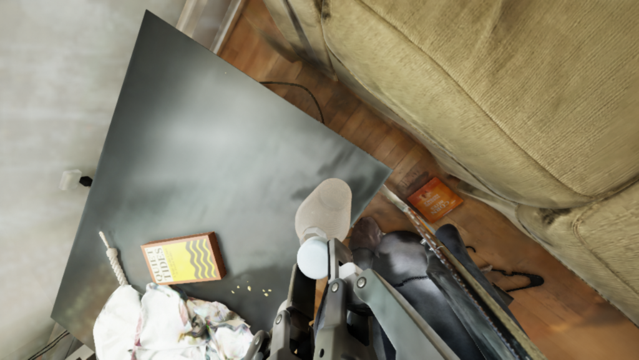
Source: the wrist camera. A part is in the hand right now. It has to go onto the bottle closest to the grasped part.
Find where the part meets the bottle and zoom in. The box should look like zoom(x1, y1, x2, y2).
zoom(270, 200, 370, 300)
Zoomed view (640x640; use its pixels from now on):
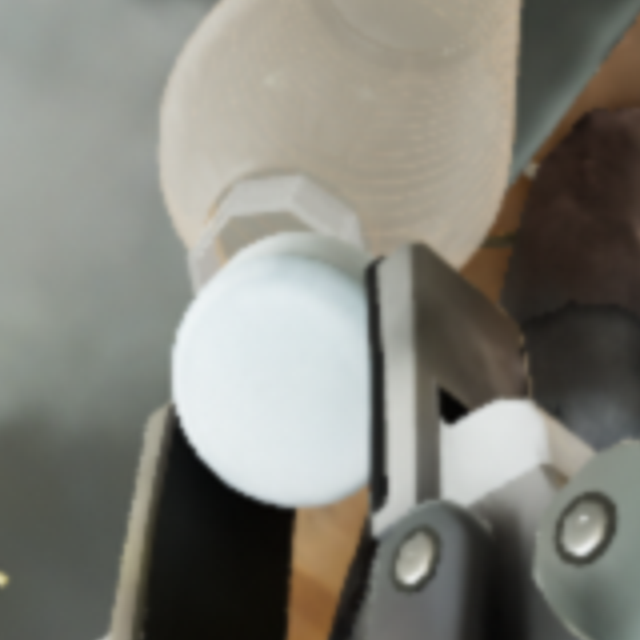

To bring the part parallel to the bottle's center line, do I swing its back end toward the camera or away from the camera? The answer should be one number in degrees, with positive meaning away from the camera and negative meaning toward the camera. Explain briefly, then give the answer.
If it were straight, the part would be seen about 32° from end-on
It's seen about 21° from end-on
Its back end leans 32 - 21 = 11° toward the camera, so its leading end points away from the camera
Answer: 11

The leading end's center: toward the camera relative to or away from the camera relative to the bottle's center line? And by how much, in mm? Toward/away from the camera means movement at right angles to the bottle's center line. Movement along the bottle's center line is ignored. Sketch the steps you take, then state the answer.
Leading end at x=308, y=347, bottle at x=272, y=282
Gap along the axis ≈ 10.9 mm
Pushed straight on, it lands at x=323, y=305
Its miss has a component of 1.1 px away from the camera
Scale that way ≈ 6.57 px/mm
Offset = 1.1 / 6.57 = 0.2 mm
Answer: away, 0.2 mm

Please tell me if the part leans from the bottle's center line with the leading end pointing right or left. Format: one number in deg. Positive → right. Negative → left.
4

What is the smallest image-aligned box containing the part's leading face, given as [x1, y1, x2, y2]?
[196, 230, 424, 466]

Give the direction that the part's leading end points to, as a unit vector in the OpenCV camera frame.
[0.18, 0.04, 0.98]
